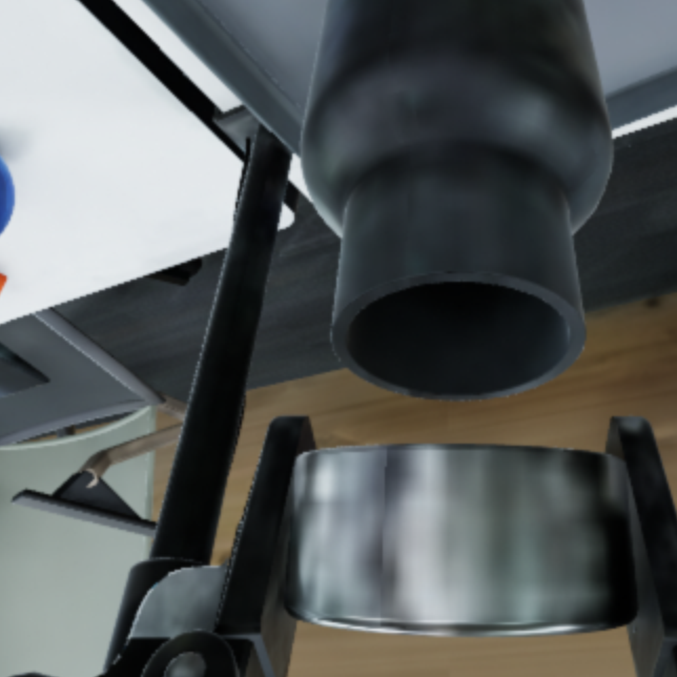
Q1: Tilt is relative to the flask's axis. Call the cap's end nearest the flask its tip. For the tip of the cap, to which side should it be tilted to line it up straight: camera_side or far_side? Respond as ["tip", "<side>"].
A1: ["tip", "far_side"]
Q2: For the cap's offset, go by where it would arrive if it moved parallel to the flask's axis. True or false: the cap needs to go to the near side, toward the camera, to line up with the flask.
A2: True
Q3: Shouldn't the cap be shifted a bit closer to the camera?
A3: Yes
